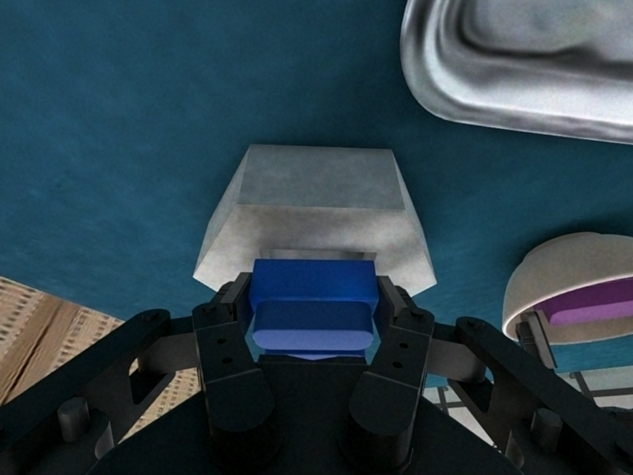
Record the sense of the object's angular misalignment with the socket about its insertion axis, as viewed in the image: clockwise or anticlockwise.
anticlockwise

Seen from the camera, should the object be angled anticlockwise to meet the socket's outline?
No

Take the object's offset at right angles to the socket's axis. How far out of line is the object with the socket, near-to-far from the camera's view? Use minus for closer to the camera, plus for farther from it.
-6.3 mm

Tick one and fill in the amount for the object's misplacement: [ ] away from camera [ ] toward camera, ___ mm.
Toward camera, 6.3 mm
